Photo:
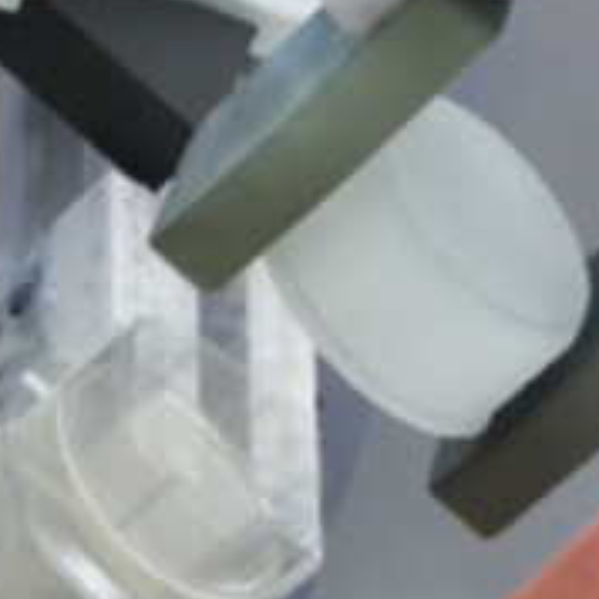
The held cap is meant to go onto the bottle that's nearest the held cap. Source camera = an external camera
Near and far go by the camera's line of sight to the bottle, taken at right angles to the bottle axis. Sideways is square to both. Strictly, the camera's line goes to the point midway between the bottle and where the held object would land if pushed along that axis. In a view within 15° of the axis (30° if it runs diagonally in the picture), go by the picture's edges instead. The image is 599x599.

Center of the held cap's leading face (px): (382, 295)
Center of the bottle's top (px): (227, 434)
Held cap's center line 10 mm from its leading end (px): (462, 226)
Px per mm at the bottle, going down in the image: 11.7
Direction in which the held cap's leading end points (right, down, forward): [-0.65, 0.52, 0.55]
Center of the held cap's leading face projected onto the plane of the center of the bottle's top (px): (242, 417)
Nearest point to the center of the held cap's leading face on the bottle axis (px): (367, 311)

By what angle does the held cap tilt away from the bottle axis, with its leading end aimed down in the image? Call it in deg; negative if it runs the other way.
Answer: -1

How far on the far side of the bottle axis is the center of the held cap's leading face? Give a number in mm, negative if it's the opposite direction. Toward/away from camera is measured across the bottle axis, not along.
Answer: 3.7

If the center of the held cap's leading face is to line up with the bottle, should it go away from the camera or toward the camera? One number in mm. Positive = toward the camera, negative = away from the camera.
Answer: 3.7
